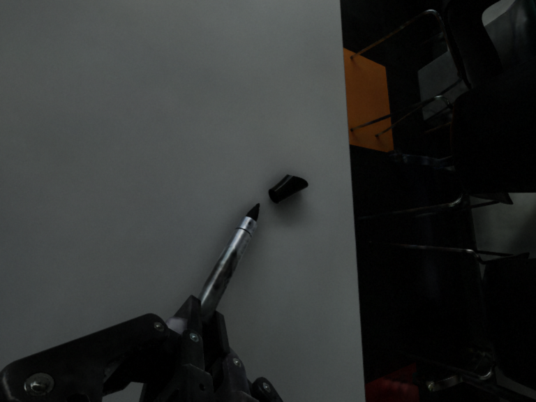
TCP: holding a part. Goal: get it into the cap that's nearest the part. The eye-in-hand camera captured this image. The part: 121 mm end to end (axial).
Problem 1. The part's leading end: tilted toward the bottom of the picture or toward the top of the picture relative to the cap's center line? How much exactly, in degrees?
24.0° up
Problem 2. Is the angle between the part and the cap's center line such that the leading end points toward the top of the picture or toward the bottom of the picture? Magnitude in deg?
24.0° up
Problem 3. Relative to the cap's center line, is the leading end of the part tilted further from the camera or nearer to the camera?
Further
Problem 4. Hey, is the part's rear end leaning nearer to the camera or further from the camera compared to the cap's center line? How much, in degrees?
17.4° nearer
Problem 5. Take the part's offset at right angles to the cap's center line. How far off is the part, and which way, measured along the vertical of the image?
1 mm toward the top
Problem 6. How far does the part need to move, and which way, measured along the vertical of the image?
1 mm toward the bottom
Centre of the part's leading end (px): [259, 203]
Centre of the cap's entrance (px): [273, 196]
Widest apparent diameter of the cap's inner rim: 14 px
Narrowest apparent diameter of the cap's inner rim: 7 px
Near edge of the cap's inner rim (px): [276, 194]
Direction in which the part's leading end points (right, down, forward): [0.34, -0.69, 0.64]
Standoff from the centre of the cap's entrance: 17 mm
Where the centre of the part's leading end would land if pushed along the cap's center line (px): [272, 195]
